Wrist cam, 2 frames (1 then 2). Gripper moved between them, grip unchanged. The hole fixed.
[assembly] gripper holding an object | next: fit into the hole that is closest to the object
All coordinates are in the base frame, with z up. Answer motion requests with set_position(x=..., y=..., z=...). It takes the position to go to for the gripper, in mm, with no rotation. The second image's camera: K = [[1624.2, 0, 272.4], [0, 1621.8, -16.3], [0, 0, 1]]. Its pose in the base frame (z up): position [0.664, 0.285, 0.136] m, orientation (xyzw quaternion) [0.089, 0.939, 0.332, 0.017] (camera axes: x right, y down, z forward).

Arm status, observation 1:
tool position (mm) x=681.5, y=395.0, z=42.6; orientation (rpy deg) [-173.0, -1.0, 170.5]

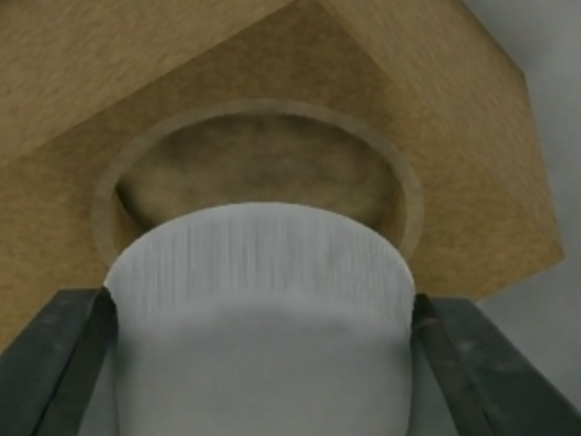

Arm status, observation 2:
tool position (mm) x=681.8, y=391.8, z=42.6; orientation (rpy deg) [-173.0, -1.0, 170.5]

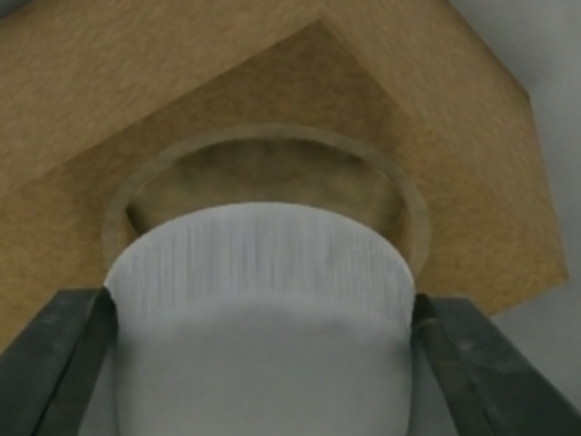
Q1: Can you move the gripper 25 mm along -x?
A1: set_position(x=656.8, y=391.8, z=42.6)
